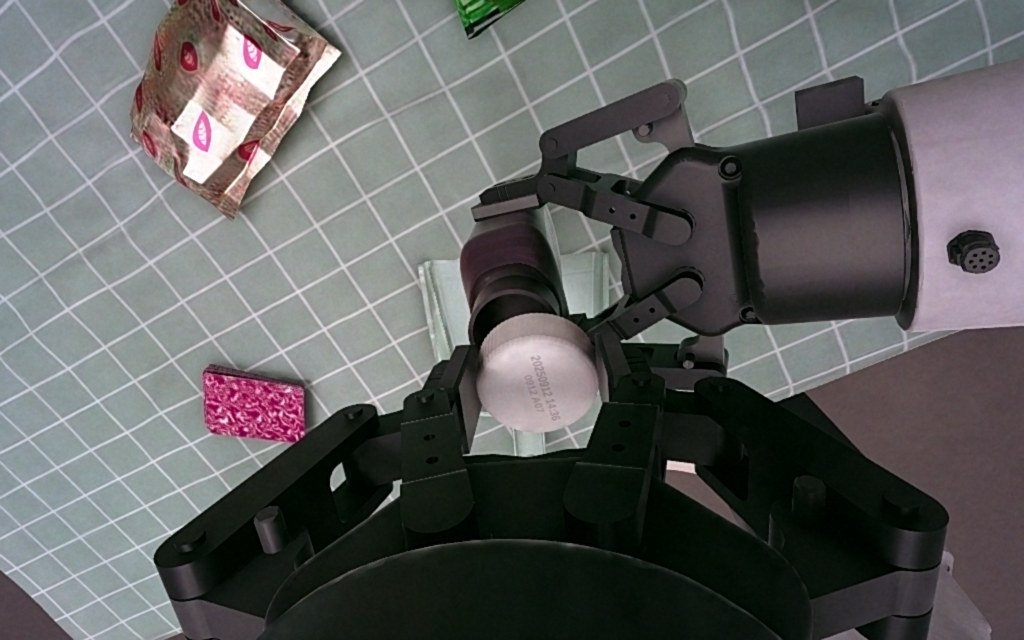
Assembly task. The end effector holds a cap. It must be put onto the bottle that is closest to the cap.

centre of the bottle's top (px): (514, 333)
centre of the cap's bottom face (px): (536, 361)
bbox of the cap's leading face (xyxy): [478, 312, 595, 405]
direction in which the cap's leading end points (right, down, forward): [0.02, -0.54, 0.84]
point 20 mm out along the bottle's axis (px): (512, 357)
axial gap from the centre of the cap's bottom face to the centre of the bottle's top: 11 mm
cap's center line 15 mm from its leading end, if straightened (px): (536, 381)
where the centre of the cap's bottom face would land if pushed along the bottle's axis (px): (536, 348)
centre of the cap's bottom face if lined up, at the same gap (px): (513, 345)
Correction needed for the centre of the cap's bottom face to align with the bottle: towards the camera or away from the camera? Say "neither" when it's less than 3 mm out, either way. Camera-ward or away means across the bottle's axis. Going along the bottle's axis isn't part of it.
towards
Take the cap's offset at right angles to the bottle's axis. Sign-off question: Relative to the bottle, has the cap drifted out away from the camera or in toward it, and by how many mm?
Out away from the camera, 6 mm
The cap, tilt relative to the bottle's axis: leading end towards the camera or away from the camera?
towards
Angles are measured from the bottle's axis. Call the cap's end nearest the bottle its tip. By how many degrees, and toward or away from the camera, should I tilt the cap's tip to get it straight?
11 degrees, away from the camera.
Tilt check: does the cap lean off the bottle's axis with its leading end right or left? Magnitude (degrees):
left, 2 degrees
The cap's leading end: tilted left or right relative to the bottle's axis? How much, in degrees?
left, 2 degrees
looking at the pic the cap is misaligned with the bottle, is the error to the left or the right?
to the right
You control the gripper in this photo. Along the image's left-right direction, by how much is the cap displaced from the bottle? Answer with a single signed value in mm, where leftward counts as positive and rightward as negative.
-9 mm
